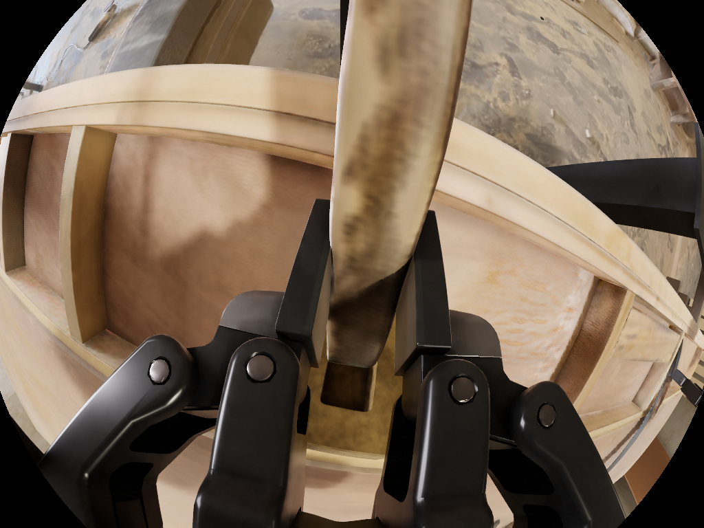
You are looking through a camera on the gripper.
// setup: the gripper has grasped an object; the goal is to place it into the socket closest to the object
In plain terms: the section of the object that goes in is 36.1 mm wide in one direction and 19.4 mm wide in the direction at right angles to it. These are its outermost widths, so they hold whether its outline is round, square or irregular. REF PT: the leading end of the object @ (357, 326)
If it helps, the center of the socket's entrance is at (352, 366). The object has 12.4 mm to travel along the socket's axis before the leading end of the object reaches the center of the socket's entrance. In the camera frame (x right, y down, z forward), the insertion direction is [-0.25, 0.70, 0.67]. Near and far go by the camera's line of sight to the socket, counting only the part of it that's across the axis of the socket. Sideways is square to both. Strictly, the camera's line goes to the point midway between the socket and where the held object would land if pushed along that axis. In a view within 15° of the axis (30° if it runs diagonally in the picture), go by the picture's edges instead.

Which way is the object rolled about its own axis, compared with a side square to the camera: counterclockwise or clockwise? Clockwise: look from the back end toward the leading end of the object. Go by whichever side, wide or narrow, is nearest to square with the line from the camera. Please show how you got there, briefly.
Across its leading end, its midline runs from (333, 322) to (381, 330)
Square to the camera, that would run from (334, 322) to (381, 330)
So it's rolled about 2° counterclockwise
Answer: Counterclockwise
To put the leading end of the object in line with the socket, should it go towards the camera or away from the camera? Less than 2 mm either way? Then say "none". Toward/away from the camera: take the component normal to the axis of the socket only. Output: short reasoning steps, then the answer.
Leading end at (357, 326), socket at (352, 366)
Gap along the axis ≈ 12.4 mm
Pushed straight in, it lands at (350, 341)
Its miss has a component of 20.7 px away from the camera
Scale that way ≈ 2.0 px/mm
Offset = 20.7 / 2.0 = 10.4 mm
Answer: Towards
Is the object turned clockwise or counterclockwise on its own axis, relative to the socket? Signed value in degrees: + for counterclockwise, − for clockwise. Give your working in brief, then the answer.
Across its leading end, its midline runs from (333, 322) to (381, 330)
Matched to the socket, that would run from (333, 322) to (381, 330)
So it's rolled about 0°
Answer: 0
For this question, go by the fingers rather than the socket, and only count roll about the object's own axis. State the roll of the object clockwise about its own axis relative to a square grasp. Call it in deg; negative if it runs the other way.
3
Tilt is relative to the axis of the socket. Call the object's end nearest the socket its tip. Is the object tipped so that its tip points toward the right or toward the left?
Its tip points toward the right.
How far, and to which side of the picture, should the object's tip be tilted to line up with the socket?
9° to the left
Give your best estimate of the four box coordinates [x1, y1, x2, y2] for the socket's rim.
[318, 323, 380, 413]
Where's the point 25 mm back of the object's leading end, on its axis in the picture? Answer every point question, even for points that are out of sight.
(365, 285)
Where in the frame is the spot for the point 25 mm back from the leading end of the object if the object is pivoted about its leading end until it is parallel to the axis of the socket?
(377, 288)
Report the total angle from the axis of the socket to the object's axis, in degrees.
10
